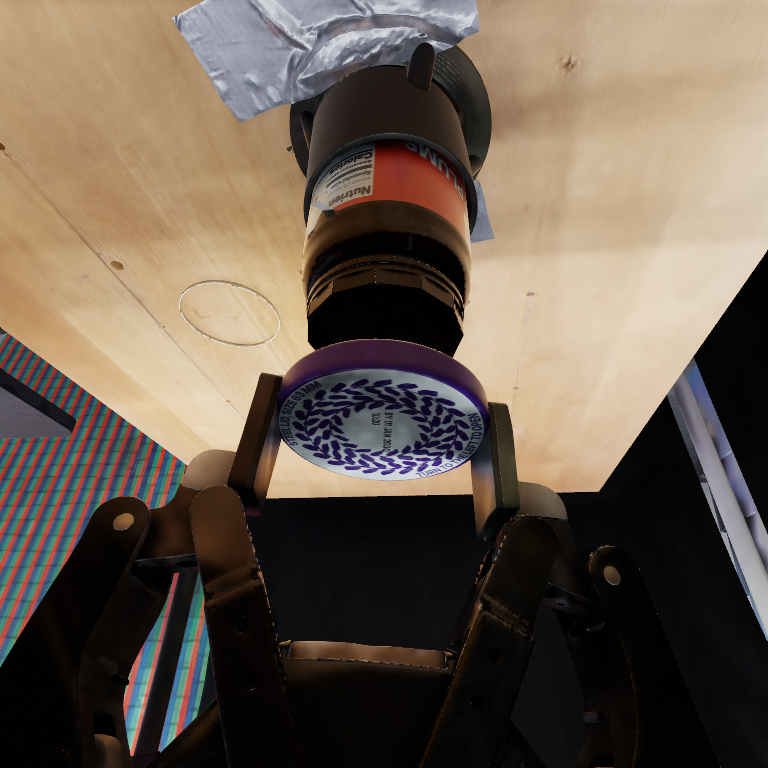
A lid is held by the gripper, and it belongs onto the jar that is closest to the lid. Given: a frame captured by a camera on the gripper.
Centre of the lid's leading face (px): (382, 407)
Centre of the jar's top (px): (384, 338)
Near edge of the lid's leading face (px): (385, 337)
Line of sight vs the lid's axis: 56°
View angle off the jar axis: 52°
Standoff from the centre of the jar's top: 36 mm
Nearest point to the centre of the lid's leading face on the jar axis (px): (381, 422)
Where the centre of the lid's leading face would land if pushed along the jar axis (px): (385, 321)
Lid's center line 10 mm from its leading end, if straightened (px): (381, 436)
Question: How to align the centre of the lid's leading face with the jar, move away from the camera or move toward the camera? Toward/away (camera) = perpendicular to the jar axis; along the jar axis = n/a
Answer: Away
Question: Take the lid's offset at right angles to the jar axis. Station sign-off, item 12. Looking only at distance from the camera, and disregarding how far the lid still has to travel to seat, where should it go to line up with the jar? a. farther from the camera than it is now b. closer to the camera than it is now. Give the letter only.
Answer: a
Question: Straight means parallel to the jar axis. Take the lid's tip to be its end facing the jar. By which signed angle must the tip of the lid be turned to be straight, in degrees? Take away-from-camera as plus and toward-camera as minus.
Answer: -5°
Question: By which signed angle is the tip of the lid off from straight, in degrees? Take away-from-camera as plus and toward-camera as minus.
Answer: +5°
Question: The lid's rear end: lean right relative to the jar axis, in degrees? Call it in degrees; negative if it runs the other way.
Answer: -2
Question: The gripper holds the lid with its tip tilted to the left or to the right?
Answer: The tip is tilted to the right.
